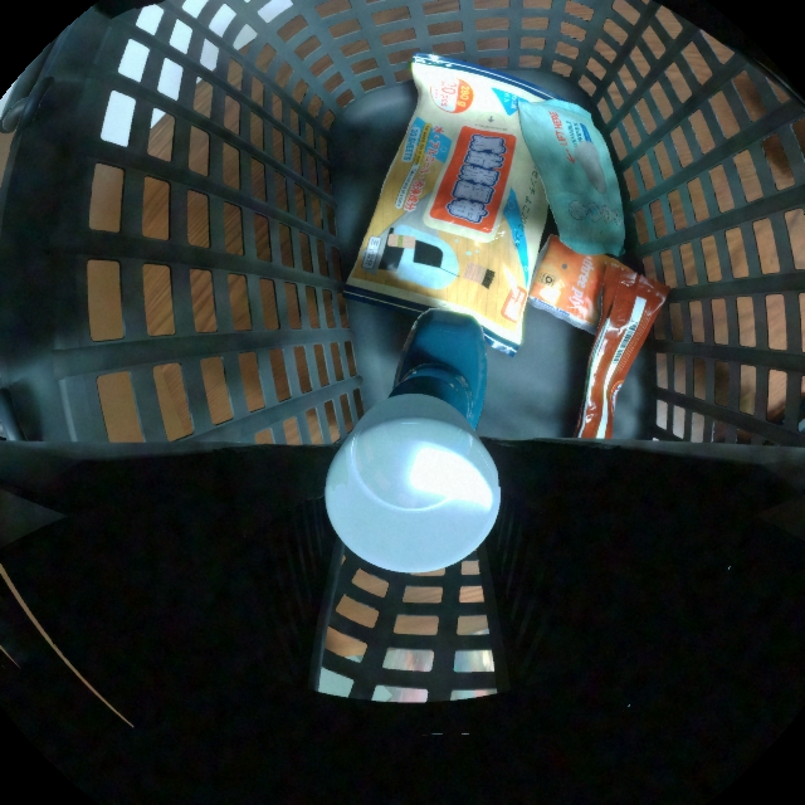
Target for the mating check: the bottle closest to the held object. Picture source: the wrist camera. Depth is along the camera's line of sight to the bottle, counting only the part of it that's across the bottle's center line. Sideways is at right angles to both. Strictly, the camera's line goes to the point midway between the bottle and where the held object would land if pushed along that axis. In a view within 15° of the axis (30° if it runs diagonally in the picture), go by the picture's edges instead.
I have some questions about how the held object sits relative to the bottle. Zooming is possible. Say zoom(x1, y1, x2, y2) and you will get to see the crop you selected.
zoom(270, 330, 500, 560)
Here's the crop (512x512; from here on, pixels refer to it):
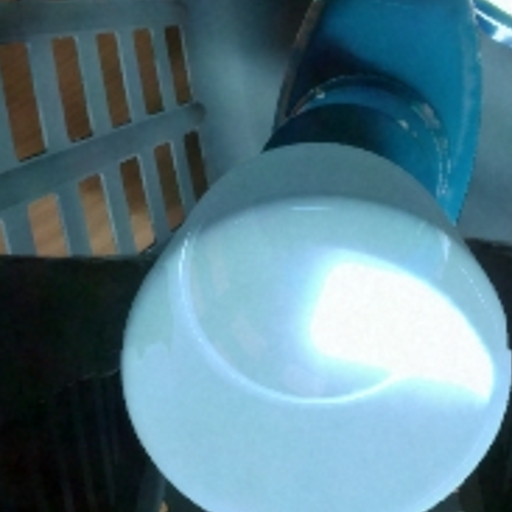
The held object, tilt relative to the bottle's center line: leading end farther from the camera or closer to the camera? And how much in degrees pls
farther, 4.6 deg
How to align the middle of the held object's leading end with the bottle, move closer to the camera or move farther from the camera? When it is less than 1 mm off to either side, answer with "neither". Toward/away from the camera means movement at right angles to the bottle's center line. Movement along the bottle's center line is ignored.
closer
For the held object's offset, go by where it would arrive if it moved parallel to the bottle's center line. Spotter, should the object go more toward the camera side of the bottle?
Yes
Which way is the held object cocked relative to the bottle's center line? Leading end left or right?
left
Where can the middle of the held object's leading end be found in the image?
(317, 283)
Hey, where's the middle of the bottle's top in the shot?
(342, 198)
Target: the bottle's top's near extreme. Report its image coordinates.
(384, 114)
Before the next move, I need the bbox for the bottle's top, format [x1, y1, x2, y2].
[251, 105, 435, 286]
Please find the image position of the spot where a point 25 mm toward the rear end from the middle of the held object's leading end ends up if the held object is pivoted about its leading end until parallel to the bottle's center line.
(268, 383)
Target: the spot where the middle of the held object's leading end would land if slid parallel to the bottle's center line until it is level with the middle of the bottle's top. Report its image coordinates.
(340, 235)
